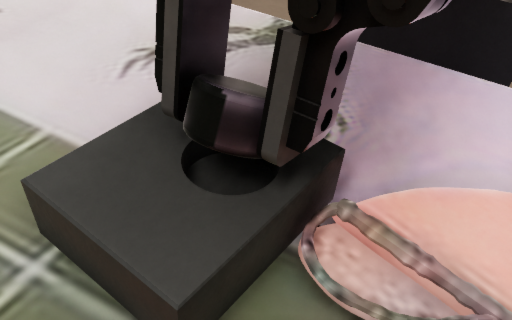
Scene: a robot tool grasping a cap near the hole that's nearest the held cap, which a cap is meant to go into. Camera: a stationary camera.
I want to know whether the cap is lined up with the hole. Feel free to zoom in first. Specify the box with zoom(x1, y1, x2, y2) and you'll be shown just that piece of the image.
zoom(140, 90, 310, 260)
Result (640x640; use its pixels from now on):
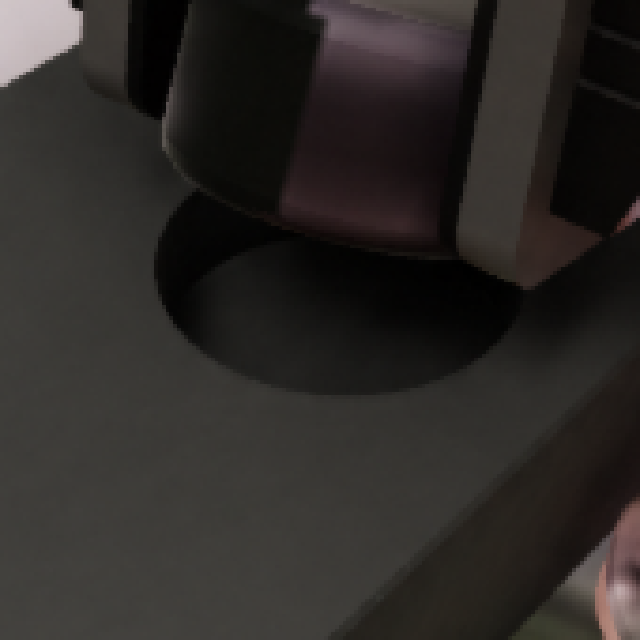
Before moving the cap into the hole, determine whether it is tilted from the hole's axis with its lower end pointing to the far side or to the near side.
near side
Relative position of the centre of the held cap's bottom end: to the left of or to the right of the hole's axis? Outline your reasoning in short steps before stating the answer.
Lower end at (337, 196), hole at (342, 261)
Gap along the axis ≈ 6.6 mm
Pushed straight in, it lands at (335, 256)
Its miss has a component of 7.6 px left
Scale that way ≈ 11.93 px/mm
Offset = 7.6 / 11.93 = 0.6 mm
So: left
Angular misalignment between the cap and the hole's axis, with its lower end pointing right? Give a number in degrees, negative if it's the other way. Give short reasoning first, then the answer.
Lower end at (337, 196)
10 mm back along its center line: (367, 79)
If it were straight, that would be at (340, 97)
The difference has a component of 26.6 px right
At about 12.71 px/mm, that's 26.6 / 12.71 = 2.1 mm
Its tail end leans asin(2.1 / 10) = 12° that way, so its lower end points left
So: -12
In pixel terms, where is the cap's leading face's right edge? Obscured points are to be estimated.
(510, 238)
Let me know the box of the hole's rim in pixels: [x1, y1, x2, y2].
[154, 146, 527, 395]
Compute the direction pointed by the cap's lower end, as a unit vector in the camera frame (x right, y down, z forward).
[-0.26, 0.92, 0.29]
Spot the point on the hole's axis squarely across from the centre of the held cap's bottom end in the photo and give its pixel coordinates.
(344, 200)
